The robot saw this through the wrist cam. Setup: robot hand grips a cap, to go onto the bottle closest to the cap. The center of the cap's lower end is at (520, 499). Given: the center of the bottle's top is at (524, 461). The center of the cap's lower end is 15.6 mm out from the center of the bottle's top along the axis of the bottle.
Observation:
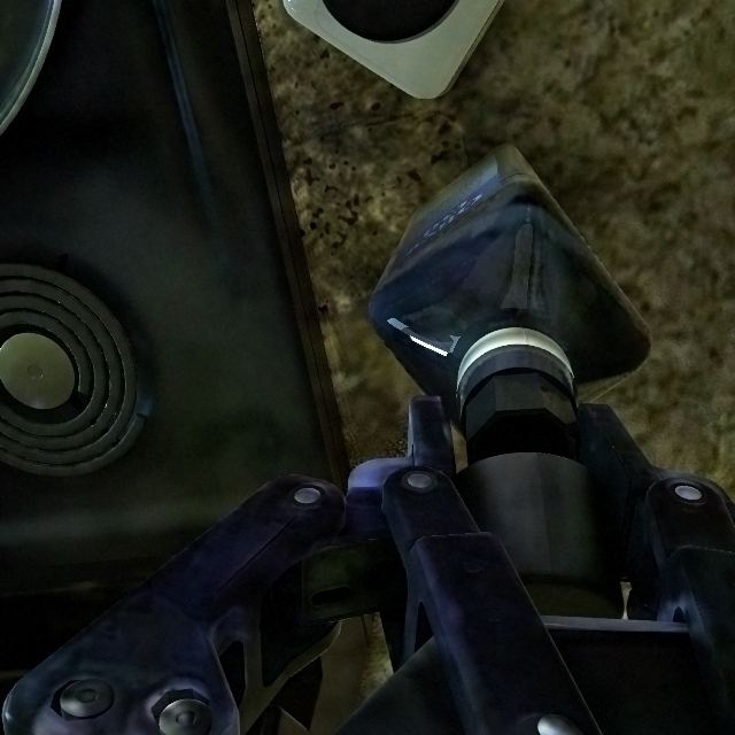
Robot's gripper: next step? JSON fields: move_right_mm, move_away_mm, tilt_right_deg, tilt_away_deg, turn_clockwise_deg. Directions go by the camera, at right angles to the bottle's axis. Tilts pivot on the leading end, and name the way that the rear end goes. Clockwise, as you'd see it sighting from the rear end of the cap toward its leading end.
{"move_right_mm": 1.7, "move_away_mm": -0.4, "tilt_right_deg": 1, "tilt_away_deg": -27, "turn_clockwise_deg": 0}
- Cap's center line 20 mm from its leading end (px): (530, 591)
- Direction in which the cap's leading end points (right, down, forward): [0.05, -0.73, 0.68]
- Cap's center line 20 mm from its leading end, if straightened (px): (527, 556)
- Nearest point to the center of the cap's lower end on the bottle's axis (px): (529, 496)
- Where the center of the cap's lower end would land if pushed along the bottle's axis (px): (516, 463)
